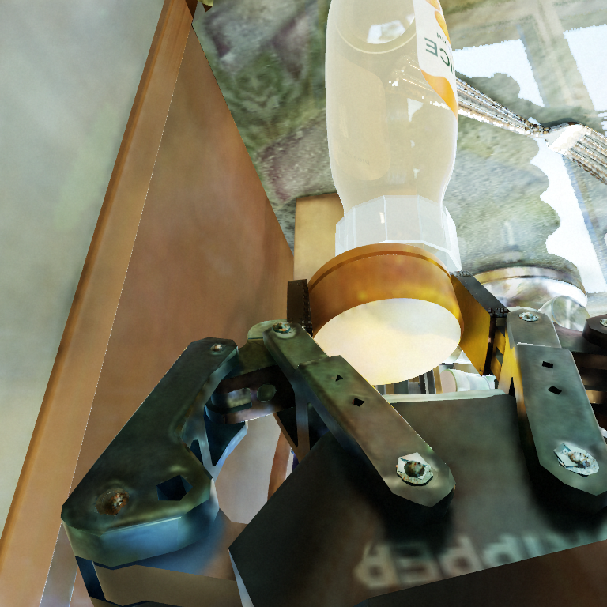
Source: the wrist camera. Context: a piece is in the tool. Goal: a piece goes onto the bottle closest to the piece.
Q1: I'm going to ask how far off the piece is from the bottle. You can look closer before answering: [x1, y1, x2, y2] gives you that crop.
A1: [160, 80, 500, 420]
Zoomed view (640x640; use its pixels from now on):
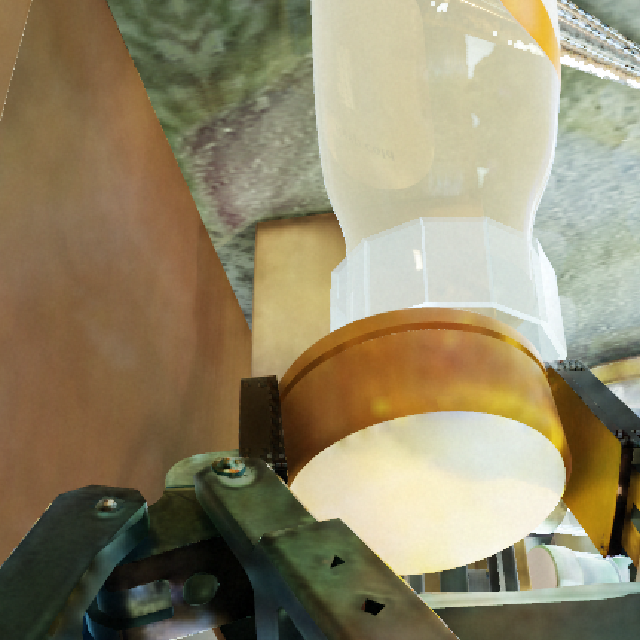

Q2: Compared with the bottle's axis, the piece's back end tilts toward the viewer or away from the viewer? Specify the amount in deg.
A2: 13 deg toward

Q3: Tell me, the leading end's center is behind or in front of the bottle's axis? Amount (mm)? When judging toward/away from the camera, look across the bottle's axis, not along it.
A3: 3.7 mm in front

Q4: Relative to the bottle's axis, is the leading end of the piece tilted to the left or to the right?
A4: Left

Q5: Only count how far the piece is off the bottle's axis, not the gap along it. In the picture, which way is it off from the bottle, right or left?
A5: left
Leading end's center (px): (406, 405)
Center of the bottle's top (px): (443, 371)
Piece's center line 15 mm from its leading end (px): (418, 464)
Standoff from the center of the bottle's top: 9.7 mm
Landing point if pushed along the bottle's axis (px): (404, 364)
